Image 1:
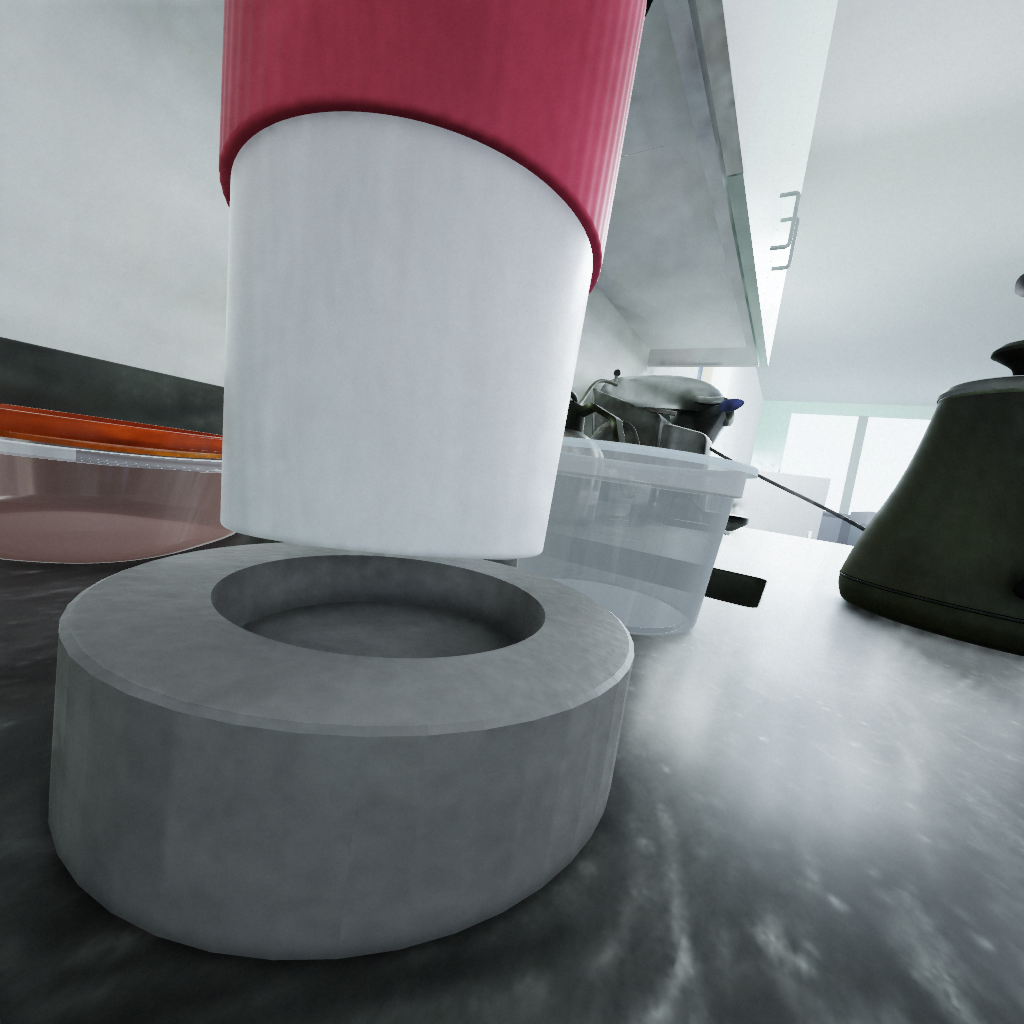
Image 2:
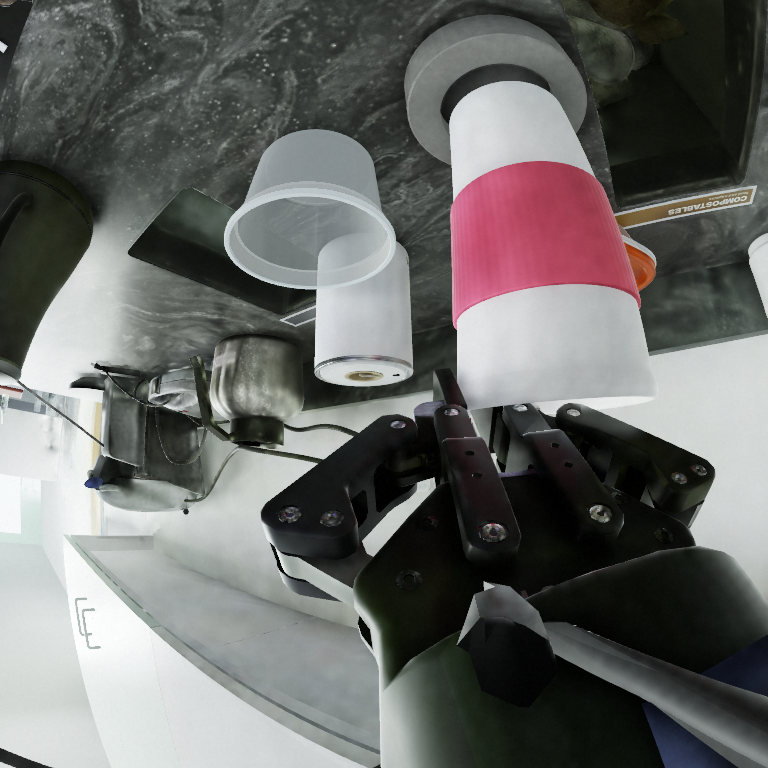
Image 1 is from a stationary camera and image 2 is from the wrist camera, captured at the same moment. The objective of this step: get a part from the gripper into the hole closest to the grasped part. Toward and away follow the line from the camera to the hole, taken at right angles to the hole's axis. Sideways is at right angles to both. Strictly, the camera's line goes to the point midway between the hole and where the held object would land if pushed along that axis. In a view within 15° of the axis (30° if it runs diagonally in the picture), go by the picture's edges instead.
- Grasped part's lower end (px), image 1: x=395, y=537
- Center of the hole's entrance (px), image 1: x=394, y=591
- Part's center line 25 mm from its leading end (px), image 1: x=407, y=428
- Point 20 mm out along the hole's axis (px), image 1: x=405, y=507
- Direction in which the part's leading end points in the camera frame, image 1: [-0.11, 0.99, 0.00]
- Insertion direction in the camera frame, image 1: [-0.15, 0.99, 0.09]
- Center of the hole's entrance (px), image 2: x=499, y=112
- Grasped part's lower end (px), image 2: x=507, y=123
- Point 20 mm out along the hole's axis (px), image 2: x=507, y=132
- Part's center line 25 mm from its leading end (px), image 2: x=515, y=154
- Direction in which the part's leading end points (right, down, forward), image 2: [-0.02, -0.99, 0.15]
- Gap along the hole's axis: 12.9 mm
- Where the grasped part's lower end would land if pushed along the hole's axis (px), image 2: x=502, y=111
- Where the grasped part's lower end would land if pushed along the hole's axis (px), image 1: x=388, y=592
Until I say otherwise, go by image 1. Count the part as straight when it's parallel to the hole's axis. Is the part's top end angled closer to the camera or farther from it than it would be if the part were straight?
It's angled farther from the camera.
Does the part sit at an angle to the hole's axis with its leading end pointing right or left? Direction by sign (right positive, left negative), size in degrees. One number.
1
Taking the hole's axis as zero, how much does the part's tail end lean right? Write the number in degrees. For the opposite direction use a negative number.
-1
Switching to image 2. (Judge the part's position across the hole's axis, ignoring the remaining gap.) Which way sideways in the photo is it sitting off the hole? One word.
right
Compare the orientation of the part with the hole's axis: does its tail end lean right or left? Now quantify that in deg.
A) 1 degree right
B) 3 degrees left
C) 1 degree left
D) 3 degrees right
B
